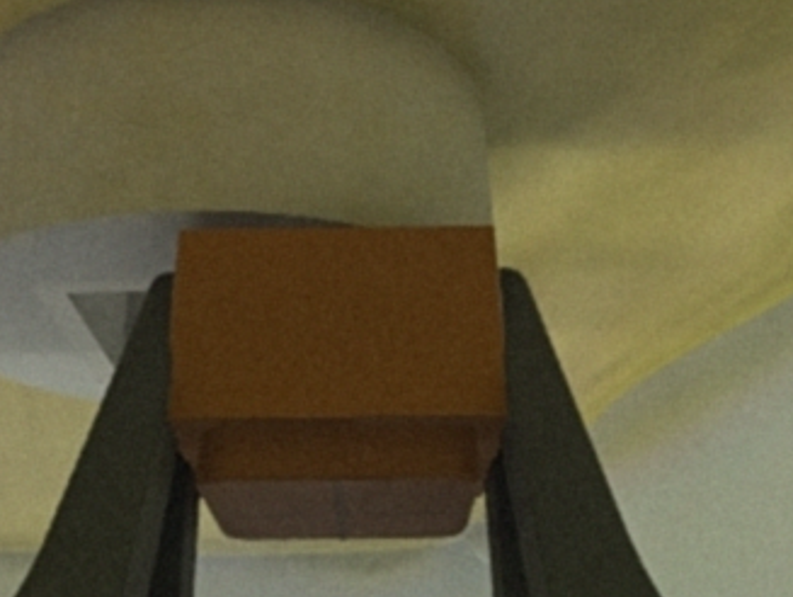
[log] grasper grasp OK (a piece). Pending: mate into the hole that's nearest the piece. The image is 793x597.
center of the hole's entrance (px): (220, 335)
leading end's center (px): (340, 290)
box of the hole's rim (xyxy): [65, 284, 347, 376]
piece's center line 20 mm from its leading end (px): (340, 471)
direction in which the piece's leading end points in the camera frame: [-0.01, -0.86, 0.52]
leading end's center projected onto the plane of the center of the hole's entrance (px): (340, 267)
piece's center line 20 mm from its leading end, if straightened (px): (344, 472)
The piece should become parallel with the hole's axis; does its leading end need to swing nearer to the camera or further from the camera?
nearer
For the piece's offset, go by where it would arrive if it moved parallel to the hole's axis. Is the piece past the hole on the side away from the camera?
No
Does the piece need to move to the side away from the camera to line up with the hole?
Yes
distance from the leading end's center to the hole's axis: 27 mm
